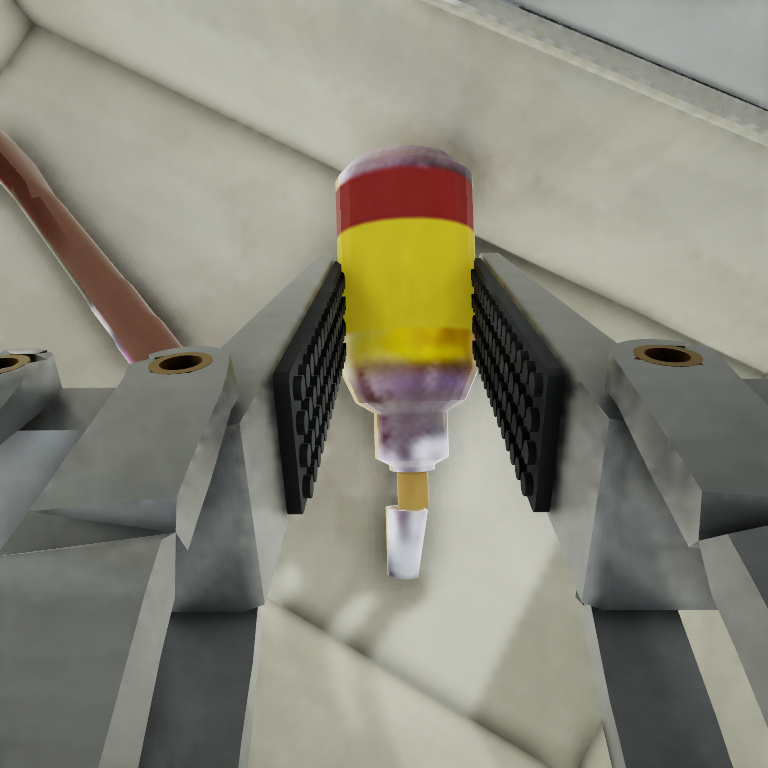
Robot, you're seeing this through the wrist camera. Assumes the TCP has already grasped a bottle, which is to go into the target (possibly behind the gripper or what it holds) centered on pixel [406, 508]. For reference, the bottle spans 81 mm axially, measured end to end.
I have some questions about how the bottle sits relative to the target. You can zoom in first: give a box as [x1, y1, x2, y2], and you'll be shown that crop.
[320, 340, 520, 540]
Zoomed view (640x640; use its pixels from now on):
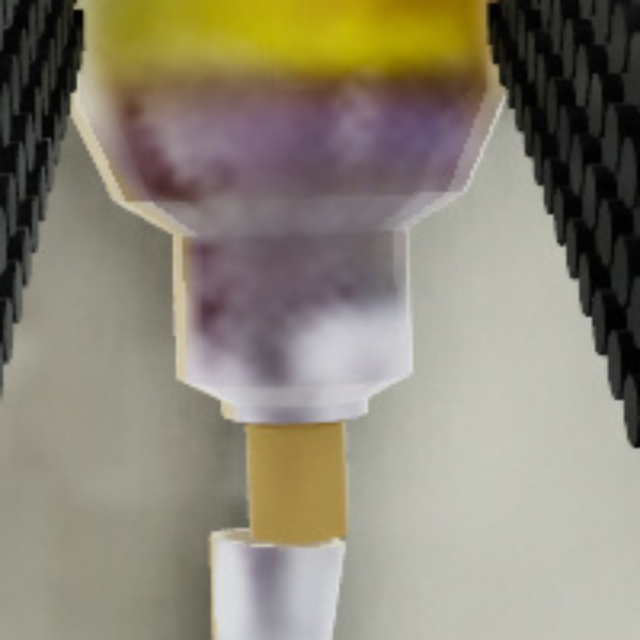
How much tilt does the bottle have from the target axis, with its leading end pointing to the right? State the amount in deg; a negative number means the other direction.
5
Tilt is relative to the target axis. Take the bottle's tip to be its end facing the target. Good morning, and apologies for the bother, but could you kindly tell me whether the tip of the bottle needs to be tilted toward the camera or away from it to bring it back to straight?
Toward
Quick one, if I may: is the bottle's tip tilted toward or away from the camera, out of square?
Away
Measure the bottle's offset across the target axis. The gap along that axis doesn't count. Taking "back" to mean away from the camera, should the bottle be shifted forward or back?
back
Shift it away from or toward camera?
Away
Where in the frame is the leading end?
[299, 532]
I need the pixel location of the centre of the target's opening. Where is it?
[277, 539]
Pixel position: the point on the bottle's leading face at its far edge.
[299, 522]
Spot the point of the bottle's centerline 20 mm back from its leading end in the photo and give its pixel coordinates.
[291, 262]
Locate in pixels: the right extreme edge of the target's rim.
[333, 543]
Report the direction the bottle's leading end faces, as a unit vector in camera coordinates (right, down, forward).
[0.03, 1.00, -0.02]
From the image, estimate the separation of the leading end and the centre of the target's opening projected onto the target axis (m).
0.0016
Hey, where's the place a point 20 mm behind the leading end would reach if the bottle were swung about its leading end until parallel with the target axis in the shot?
[314, 263]
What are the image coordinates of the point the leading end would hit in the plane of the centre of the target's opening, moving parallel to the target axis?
[298, 555]
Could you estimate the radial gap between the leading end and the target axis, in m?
0.0085
